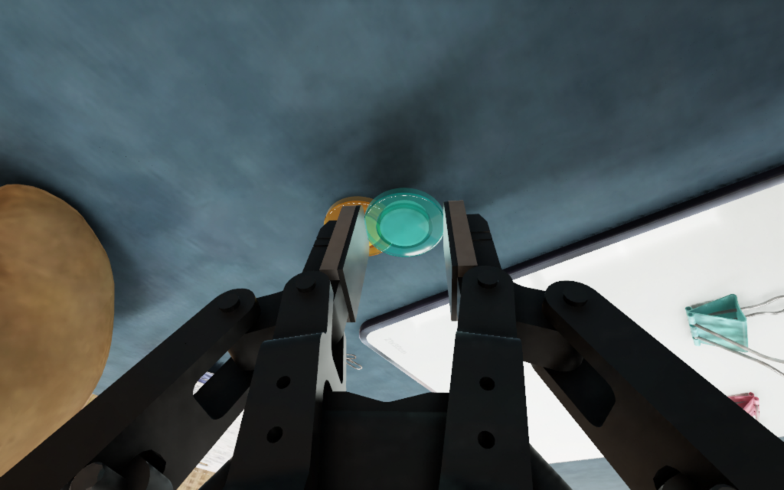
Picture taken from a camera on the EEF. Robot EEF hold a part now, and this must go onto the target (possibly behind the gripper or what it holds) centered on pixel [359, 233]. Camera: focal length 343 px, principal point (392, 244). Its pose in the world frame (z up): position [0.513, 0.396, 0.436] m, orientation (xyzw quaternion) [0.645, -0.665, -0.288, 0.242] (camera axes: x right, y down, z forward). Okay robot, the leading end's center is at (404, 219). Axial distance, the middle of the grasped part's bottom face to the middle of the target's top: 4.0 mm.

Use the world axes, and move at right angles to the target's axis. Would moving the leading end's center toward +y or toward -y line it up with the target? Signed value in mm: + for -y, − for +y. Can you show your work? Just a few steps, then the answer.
Move to the right ≈ -17.1 mm, along [-0.15, -0.99, 0.00]
Move further from the camera ≈ 13.5 mm, along [-0.99, 0.15, 0.00]
y: -17.1 × -0.99 + 13.5 × 0.15 = 19.0 mm
So: -19.0

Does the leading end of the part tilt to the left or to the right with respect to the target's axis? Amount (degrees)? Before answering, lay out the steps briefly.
Leading end at (404, 219)
10 mm back along its center line: (403, 236)
If it were straight, that would be at (403, 236)
The difference has a component of 0.0 px to the left
At about 2.77 px/mm, that's 0.0 / 2.77 = 0.0 mm
Its tail end leans asin(0.0 / 10) = 0° that way
So: 0°

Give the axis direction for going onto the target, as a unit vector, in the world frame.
[0.00, 0.00, -1.00]

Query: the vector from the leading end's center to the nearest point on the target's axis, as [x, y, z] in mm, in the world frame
[-10.7, 18.9, 0.0]

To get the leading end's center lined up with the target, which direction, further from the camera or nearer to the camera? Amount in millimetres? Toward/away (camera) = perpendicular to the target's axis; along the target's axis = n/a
further, 13.5 mm

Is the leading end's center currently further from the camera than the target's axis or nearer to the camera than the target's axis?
nearer

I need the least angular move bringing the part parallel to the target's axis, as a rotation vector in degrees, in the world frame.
[0, -1, 0]
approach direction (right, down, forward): [0.05, -0.70, 0.72]
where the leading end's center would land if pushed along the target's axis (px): (404, 212)
